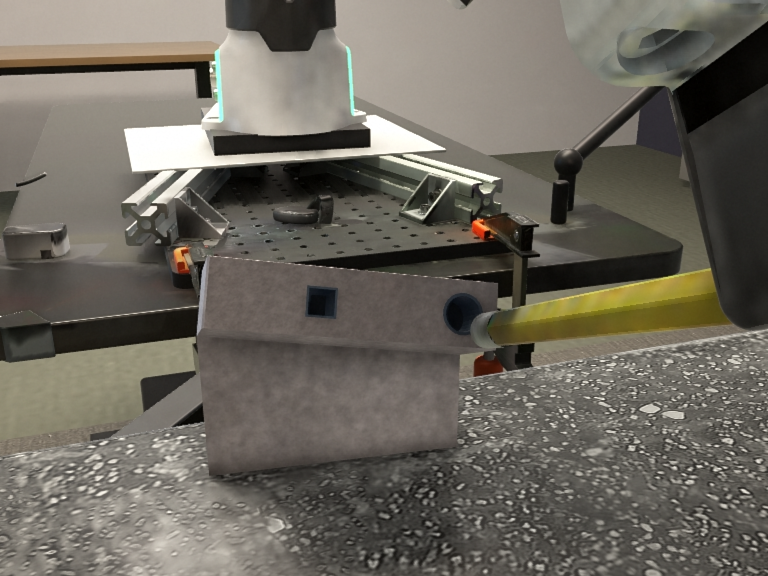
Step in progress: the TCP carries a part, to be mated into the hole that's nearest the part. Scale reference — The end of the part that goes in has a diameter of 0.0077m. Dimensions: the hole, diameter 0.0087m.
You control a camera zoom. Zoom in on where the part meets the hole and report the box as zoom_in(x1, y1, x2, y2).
zoom_in(420, 250, 580, 410)
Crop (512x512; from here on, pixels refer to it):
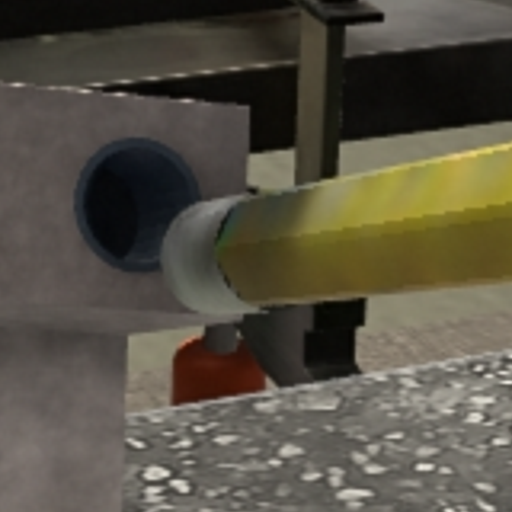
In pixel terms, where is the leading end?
[202, 259]
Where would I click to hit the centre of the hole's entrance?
[138, 205]
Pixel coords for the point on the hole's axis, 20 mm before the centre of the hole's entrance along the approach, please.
[244, 177]
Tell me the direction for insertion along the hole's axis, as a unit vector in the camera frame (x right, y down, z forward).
[-0.26, 0.12, 0.96]
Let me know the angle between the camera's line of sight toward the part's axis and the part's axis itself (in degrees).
21
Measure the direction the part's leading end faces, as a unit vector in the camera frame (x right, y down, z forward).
[-0.24, 0.10, 0.97]
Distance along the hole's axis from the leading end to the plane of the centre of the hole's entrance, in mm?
16.1 mm
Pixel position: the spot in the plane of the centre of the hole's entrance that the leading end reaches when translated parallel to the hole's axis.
[119, 275]
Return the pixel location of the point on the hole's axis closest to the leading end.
[222, 183]
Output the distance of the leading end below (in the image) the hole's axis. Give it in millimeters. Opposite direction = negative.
+4.8
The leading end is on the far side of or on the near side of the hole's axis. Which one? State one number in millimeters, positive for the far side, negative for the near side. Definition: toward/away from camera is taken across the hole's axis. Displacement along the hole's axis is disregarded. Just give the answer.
-2.7
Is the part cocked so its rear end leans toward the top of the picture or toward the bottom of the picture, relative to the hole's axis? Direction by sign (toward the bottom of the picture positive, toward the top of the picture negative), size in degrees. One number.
+1
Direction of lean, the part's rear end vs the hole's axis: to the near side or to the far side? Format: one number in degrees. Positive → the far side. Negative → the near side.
-2
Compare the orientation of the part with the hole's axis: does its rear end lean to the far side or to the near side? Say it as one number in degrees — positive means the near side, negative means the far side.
+2
